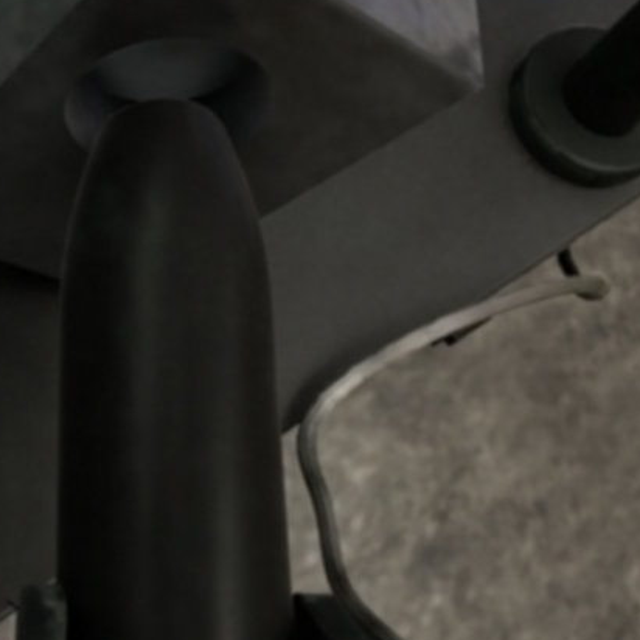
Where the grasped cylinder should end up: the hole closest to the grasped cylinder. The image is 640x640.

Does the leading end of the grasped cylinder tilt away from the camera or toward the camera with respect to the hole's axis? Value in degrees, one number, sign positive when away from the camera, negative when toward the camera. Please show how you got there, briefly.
If it were straight, the grasped cylinder would be seen about 55° from end-on
It's seen about 52° from end-on
Its rear end leans 55 - 52 = 3° toward the camera, so its leading end points away from the camera
Answer: 3
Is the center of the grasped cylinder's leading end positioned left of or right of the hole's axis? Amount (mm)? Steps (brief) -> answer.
Leading end at (159, 136), hole at (168, 110)
Gap along the axis ≈ 0.9 mm
Pushed straight in, it lands at (159, 132)
Its miss has a component of 9.0 px left
Scale that way ≈ 5.23 px/mm
Offset = 9.0 / 5.23 = 1.7 mm
Answer: Left, 1.7 mm
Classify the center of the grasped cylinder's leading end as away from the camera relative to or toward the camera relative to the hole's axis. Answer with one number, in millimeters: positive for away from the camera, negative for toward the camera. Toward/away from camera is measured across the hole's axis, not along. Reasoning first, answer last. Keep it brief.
Leading end at (159, 136), hole at (168, 110)
Gap along the axis ≈ 0.9 mm
Pushed straight in, it lands at (159, 132)
Its miss has a component of 20.9 px away from the camera
Scale that way ≈ 3.21 px/mm
Offset = 20.9 / 3.21 = 6.5 mm
Answer: 6.5
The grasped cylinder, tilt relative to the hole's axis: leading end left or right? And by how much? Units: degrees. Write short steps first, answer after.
Leading end at (159, 136)
50 mm back along its center line: (164, 368)
If it were straight, that would be at (160, 374)
The difference has a component of 3.4 px right
At about 5.54 px/mm, that's 3.4 / 5.54 = 0.6 mm
Its rear end leans asin(0.6 / 50) = 1° that way, so its leading end points left
Answer: Left, 1 deg
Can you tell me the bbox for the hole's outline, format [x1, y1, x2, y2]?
[64, 38, 274, 170]
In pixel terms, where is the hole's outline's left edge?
(64, 117)
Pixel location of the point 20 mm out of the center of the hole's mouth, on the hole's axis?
(168, 204)
